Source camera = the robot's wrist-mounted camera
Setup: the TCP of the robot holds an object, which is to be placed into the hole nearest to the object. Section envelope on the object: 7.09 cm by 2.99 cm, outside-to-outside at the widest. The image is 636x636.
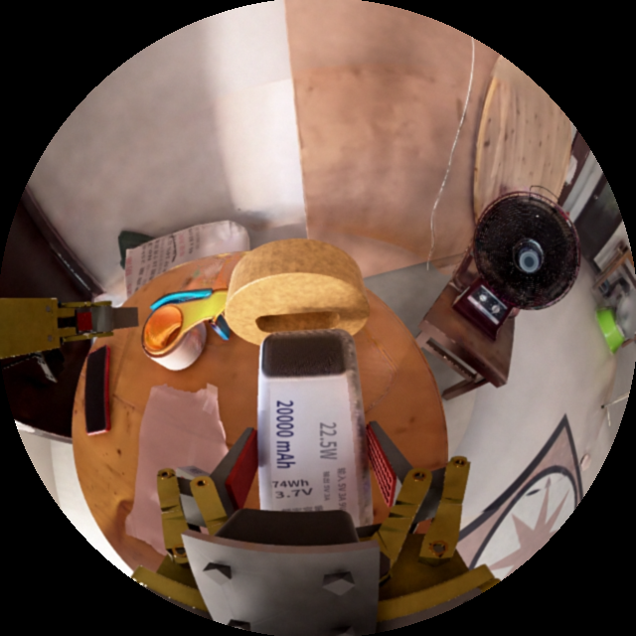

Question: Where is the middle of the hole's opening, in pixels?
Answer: (297, 322)
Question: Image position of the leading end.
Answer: (307, 335)
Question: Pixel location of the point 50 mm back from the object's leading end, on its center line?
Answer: (310, 398)
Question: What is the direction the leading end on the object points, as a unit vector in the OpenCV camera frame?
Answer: [-0.06, -0.85, 0.52]
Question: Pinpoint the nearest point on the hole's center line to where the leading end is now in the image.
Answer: (298, 341)
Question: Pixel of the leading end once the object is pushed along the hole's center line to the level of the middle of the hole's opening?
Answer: (306, 316)
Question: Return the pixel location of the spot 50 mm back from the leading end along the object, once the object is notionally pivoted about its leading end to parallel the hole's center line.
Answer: (310, 398)
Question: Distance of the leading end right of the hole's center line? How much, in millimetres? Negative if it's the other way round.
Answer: 7.5
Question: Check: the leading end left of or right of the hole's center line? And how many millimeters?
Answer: right, 7.5 mm
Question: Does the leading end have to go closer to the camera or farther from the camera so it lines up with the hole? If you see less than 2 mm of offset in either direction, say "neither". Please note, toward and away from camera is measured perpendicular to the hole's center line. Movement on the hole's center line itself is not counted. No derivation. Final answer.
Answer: farther
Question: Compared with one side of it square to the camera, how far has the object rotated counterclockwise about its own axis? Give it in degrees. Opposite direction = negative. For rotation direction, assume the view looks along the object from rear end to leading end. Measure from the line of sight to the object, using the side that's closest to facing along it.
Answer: 2
